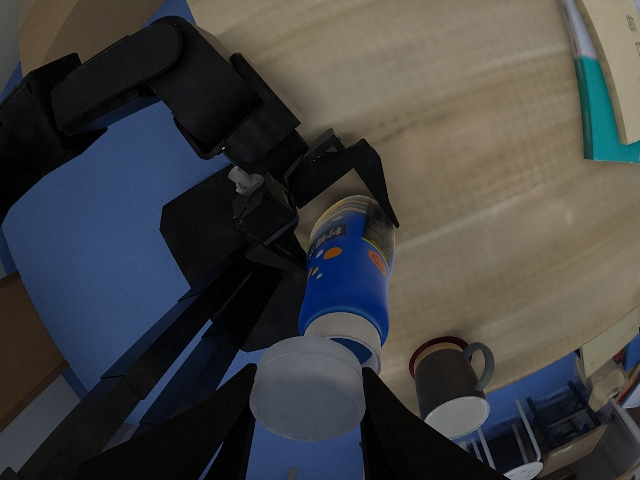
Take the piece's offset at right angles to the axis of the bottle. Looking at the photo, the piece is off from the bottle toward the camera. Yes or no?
No
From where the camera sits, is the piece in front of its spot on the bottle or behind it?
behind
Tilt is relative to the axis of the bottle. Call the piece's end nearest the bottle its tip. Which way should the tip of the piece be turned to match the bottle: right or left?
Right
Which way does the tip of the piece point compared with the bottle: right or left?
Left
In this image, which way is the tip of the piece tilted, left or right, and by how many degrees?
Left, 6 degrees
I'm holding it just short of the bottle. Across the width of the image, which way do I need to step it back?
To the right.
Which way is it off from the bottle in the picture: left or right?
Left
